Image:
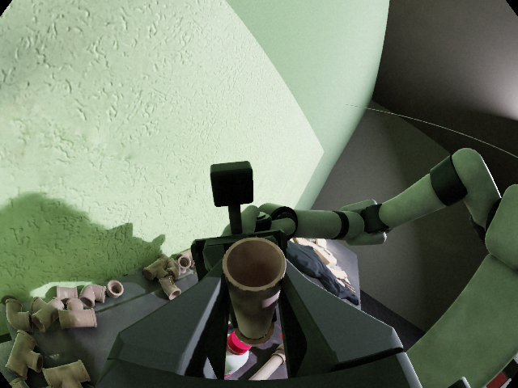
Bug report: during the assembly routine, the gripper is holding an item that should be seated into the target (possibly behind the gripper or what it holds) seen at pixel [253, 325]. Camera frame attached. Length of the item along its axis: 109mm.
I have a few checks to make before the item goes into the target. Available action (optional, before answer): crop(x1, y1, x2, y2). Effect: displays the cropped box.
crop(200, 260, 320, 380)
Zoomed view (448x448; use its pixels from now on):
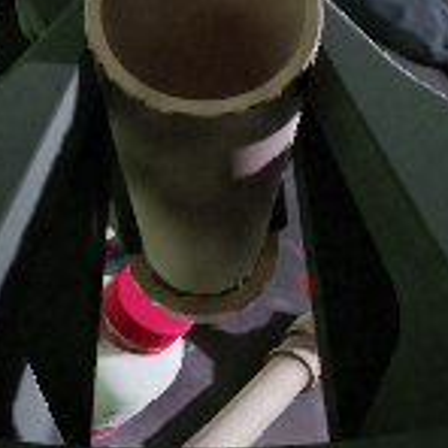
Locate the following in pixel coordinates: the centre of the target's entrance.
(201, 244)
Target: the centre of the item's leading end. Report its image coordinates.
(203, 239)
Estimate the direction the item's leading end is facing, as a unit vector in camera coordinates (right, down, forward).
[-0.02, 0.74, 0.67]
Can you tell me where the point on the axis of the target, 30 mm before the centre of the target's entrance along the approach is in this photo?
(199, 204)
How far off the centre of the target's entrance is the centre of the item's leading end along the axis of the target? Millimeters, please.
Hard to tell from this far: probably 2 to 24 mm. A closer look would help.
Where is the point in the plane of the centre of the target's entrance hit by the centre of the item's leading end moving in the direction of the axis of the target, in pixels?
(203, 251)
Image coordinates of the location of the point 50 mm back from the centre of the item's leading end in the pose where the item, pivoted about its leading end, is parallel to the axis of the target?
(200, 158)
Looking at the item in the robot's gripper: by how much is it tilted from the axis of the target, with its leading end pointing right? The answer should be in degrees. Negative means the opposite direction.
0
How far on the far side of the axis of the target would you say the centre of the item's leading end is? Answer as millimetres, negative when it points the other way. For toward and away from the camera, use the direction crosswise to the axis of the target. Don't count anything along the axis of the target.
-1.9
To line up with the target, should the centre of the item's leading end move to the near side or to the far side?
Far side
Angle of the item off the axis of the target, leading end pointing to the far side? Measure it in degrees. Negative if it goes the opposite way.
3
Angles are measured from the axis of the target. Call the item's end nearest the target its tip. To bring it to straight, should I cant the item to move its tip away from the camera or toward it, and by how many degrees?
Tip toward the camera, 3°
